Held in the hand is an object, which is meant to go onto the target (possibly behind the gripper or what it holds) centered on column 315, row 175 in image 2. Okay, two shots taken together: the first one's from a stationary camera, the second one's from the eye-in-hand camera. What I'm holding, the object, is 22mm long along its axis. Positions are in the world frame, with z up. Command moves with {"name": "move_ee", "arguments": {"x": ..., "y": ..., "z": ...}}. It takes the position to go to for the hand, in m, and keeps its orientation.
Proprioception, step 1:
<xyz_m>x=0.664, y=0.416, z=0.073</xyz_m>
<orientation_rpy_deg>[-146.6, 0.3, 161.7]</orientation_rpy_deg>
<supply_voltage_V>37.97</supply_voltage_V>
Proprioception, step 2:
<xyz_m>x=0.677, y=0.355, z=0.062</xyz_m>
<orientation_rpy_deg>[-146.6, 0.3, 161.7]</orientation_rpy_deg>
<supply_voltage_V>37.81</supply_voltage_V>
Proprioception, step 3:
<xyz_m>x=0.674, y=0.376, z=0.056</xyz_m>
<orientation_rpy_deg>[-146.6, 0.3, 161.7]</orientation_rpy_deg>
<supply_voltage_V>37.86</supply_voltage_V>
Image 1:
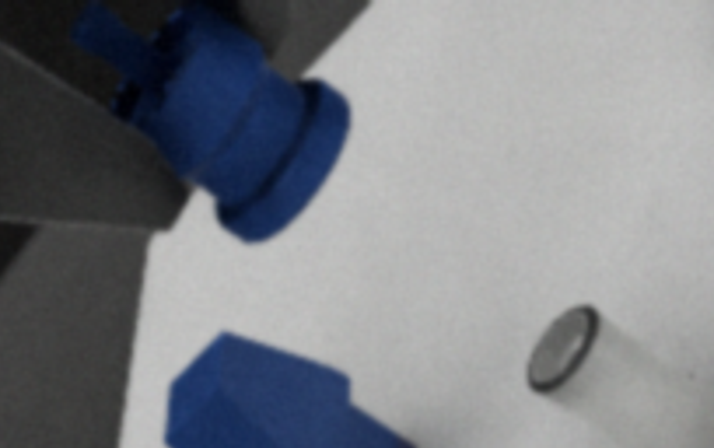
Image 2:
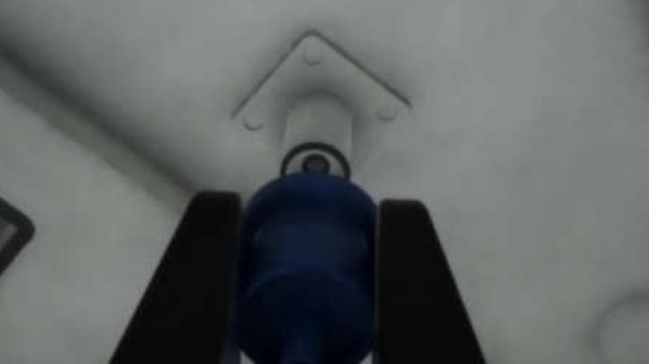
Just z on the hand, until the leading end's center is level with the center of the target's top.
{"name": "move_ee", "arguments": {"x": 0.674, "y": 0.376, "z": 0.031}}
